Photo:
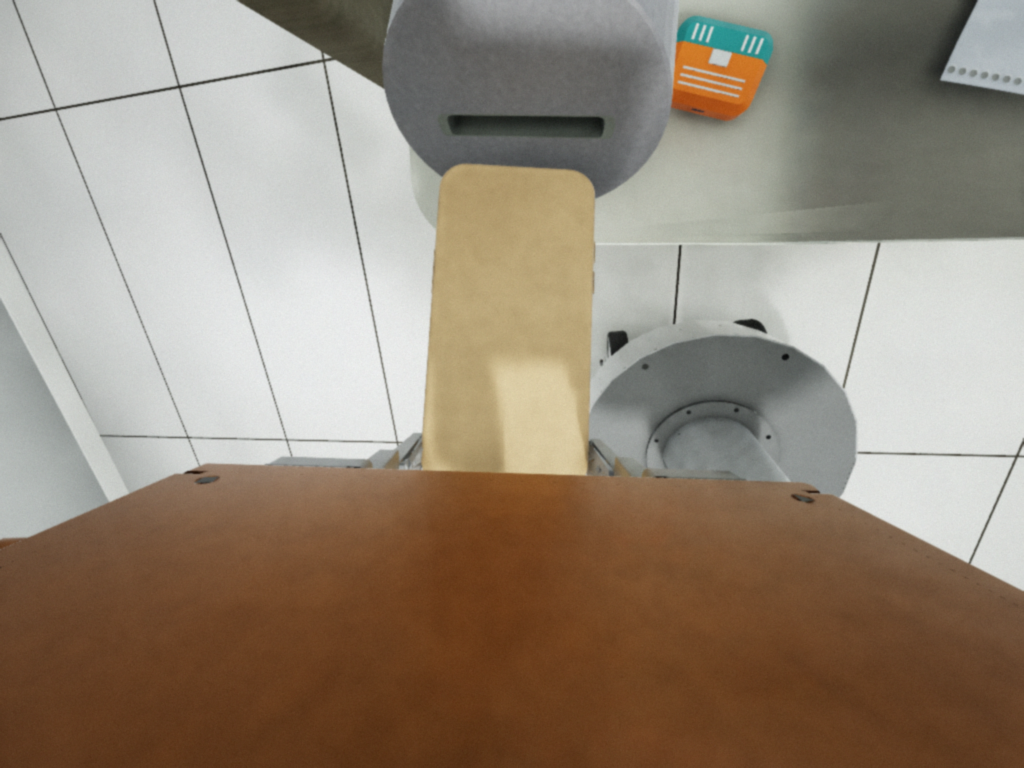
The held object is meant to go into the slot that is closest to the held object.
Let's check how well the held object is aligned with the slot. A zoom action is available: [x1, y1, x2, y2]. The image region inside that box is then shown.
[210, 0, 790, 580]
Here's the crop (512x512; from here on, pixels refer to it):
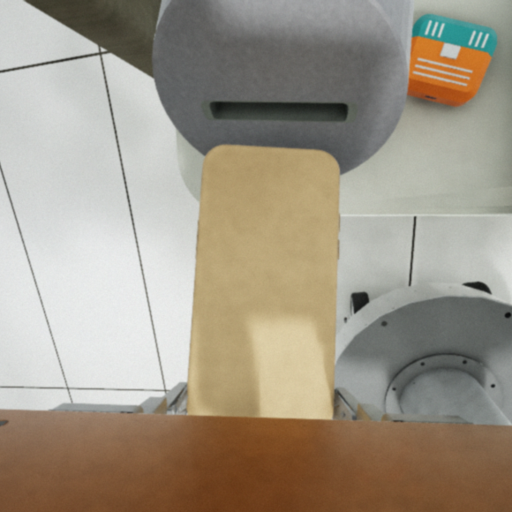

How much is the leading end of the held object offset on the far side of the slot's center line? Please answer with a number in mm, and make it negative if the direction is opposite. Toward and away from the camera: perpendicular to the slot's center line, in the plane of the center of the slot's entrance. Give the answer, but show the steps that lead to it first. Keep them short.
Leading end at (272, 151), slot at (277, 111)
Gap along the axis ≈ 20.7 mm
Pushed straight in, it lands at (276, 117)
Its miss has a component of 6.3 px to the far side
Scale that way ≈ 1.45 px/mm
Offset = 6.3 / 1.45 = 4.3 mm
Answer: 4.3

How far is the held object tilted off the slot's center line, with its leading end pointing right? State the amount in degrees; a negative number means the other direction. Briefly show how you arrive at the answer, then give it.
Leading end at (272, 151)
50 mm back along its center line: (268, 237)
If it were straight, that would be at (260, 235)
The difference has a component of 7.5 px right
At about 1.86 px/mm, that's 7.5 / 1.86 = 4.0 mm
Its tail end leans asin(4.0 / 50) = 5° that way, so its leading end points left
Answer: -5

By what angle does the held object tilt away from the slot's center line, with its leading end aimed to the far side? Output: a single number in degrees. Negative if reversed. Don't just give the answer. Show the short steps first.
If it were straight, the held object would be seen about 52° from end-on
It's seen about 55° from end-on
Its tail end leans 55 - 52 = 3° to the far side, so its leading end points to the near side
Answer: -3

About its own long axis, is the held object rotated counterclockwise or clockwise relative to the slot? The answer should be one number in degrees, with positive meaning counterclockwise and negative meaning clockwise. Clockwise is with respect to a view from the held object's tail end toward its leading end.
-8

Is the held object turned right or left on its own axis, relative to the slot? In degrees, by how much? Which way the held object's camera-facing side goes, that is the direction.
right, 8 degrees
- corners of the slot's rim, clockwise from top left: (208, 101), (349, 103), (346, 121), (213, 119)
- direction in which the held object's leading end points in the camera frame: [0.05, -0.99, 0.10]
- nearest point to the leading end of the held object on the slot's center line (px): (272, 145)
